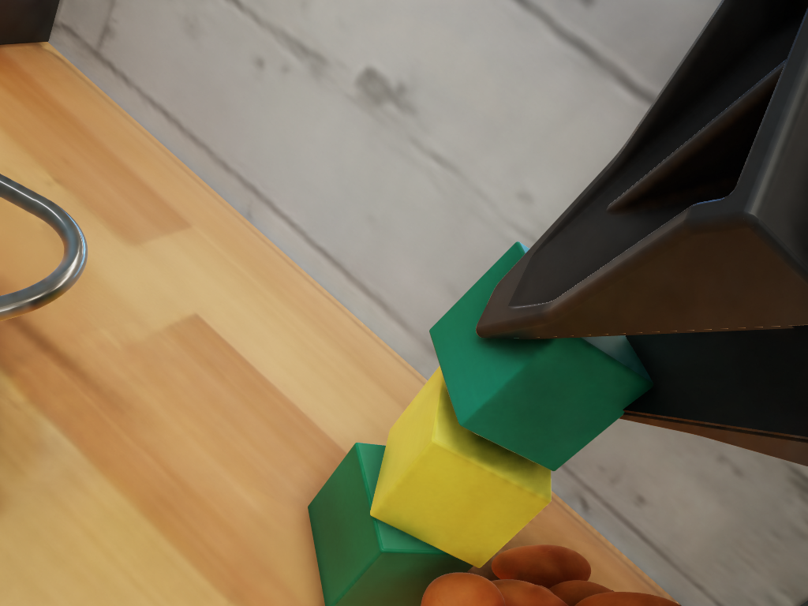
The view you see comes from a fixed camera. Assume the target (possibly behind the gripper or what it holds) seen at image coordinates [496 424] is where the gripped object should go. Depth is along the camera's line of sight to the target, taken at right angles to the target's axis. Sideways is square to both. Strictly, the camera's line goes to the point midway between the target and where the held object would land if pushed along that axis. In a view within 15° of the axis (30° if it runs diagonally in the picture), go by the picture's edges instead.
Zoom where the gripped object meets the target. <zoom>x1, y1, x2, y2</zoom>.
<zoom>350, 280, 650, 580</zoom>
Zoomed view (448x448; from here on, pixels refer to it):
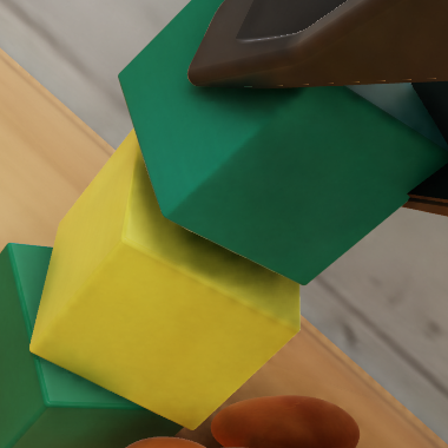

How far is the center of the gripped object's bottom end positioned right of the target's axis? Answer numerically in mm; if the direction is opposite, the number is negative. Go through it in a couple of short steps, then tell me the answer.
Bottom at (207, 179), target at (218, 215)
Gap along the axis ≈ 4.9 mm
Pushed straight on, it lands at (189, 199)
Its miss has a component of 32.6 px left
Scale that way ≈ 6.85 px/mm
Offset = 32.6 / 6.85 = 4.8 mm
So: -4.8

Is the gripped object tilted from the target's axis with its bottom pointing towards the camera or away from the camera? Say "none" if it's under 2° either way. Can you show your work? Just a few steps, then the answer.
If it were straight, the gripped object would be seen about 55° from end-on
It's seen about 67° from end-on
Its rear end leans 67 - 55 = 12° away from the camera, so its bottom points towards the camera
So: Towards

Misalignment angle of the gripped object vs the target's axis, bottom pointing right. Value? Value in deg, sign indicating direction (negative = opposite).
-6

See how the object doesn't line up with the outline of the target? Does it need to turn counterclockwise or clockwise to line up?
clockwise
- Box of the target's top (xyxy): [121, 111, 303, 332]
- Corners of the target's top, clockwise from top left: (143, 111), (301, 196), (303, 332), (121, 238)
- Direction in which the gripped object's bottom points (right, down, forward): [-0.64, 0.67, 0.38]
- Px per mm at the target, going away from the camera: 4.0
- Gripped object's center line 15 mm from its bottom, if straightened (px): (265, 112)
